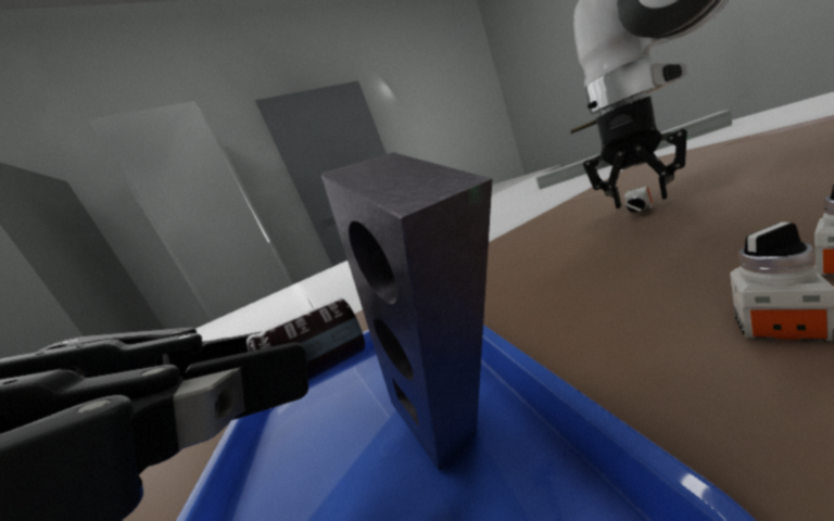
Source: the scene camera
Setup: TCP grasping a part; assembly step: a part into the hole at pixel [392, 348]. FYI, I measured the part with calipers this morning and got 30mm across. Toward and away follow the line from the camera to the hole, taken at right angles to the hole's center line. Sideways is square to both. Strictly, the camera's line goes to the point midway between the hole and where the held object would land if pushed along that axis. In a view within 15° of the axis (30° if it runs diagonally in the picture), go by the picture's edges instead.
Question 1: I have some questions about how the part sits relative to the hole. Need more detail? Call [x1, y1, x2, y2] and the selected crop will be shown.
[240, 210, 450, 420]
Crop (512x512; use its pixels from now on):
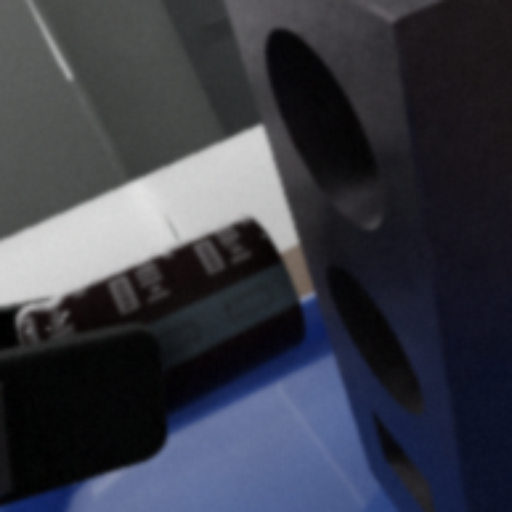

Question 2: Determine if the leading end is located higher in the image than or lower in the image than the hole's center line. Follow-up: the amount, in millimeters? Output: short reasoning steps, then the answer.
Leading end at (275, 277), hole at (372, 338)
Gap along the axis ≈ 9.7 mm
Pushed straight in, it lands at (315, 254)
Its miss has a component of 101.7 px up in the image
Scale that way ≈ 4.8 px/mm
Offset = 101.7 / 4.8 = 21.2 mm
Final answer: 21.2 mm higher

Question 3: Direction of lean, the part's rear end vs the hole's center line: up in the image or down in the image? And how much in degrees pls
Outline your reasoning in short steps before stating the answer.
Leading end at (275, 277)
20 mm back along its center line: (180, 323)
If it were straight, that would be at (183, 330)
The difference has a component of 7.5 px up in the image
At about 5.1 px/mm, that's 7.5 / 5.1 = 1.5 mm
Its rear end leans asin(1.5 / 20) = 4° that way, so its leading end points down in the image
Final answer: 4° up

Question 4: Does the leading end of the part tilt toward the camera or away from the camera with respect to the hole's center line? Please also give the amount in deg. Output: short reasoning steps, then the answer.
If it were straight, the part would be seen about 81° from end-on
It's seen about 78° from end-on
Its rear end leans 81 - 78 = 3° toward the camera, so its leading end points away from the camera
Final answer: 3° away
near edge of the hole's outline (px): (394, 332)
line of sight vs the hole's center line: 77°
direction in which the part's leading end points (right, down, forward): [0.81, -0.34, 0.48]
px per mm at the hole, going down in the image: 5.0
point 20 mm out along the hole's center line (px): (284, 398)
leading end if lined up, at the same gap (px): (331, 366)
